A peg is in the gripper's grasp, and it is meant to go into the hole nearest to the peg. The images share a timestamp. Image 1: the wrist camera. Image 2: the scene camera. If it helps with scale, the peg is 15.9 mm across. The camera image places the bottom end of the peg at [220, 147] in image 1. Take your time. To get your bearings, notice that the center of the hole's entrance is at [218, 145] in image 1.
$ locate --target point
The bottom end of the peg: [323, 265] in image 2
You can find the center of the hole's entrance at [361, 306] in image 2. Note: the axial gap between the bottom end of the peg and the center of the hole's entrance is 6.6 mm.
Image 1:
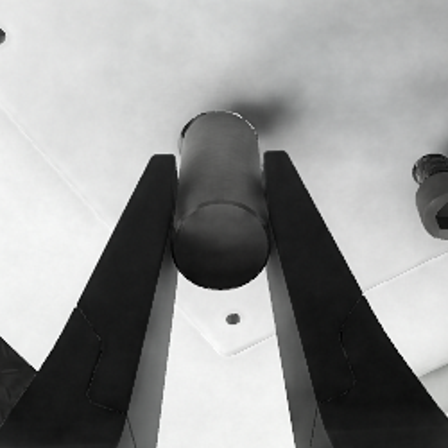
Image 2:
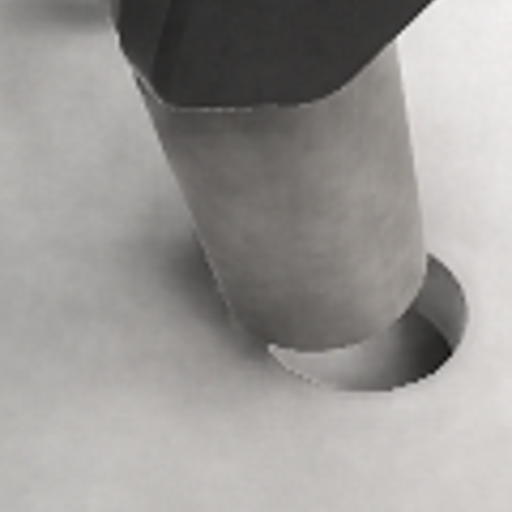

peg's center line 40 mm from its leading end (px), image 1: [220, 223]
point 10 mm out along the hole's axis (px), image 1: [219, 170]
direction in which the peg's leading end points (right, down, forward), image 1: [-0.08, -0.33, 0.94]
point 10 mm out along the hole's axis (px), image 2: [365, 217]
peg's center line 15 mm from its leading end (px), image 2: [286, 128]
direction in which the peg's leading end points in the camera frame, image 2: [0.07, 0.68, 0.73]
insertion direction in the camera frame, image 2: [-0.09, 0.78, 0.62]
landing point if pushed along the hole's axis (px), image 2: [323, 322]
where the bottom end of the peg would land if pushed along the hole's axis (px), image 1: [219, 131]

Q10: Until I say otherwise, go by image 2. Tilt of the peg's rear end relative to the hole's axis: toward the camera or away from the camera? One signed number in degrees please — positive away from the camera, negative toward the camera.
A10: -8

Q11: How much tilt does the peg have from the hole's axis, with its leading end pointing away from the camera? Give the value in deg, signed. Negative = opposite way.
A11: 8

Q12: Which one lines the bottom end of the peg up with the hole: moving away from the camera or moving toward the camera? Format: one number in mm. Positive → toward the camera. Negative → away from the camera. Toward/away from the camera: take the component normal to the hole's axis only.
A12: -1.8

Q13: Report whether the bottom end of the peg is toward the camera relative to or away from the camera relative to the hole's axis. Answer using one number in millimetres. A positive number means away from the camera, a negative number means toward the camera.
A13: -1.8

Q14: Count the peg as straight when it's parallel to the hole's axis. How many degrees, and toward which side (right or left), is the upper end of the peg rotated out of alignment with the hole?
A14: 9° to the left

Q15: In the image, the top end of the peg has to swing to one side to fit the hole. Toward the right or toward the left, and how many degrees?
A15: Toward the right, 9°
